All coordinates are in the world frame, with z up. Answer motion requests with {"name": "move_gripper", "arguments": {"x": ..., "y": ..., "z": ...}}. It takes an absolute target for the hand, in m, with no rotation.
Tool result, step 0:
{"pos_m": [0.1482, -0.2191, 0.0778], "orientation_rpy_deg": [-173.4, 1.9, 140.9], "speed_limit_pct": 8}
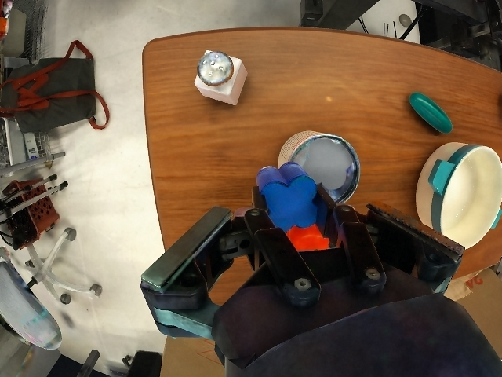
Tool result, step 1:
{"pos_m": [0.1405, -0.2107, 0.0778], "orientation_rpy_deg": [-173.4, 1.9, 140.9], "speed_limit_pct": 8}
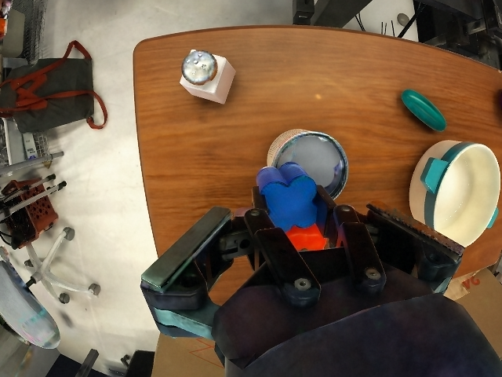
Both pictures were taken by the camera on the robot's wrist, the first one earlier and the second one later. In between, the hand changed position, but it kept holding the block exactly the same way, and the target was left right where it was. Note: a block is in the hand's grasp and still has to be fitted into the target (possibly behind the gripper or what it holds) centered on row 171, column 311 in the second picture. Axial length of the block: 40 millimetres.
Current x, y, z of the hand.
[0.1405, -0.2107, 0.0778]

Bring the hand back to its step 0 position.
{"name": "move_gripper", "arguments": {"x": 0.1482, "y": -0.2191, "z": 0.0778}}

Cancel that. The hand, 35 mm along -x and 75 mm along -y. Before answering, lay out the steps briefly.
Now at [0.1405, -0.2107, 0.0778]
Move by [-0.0350, -0.0750, 0.0000]
x: 0.1405 - 0.0350 = 0.1055
y: -0.2107 - 0.0750 = -0.2857
z: 0.0778 + 0.0000 = 0.0778
So: {"name": "move_gripper", "arguments": {"x": 0.1055, "y": -0.2857, "z": 0.0778}}

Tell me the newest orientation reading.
[-173.4, 1.9, 140.9]
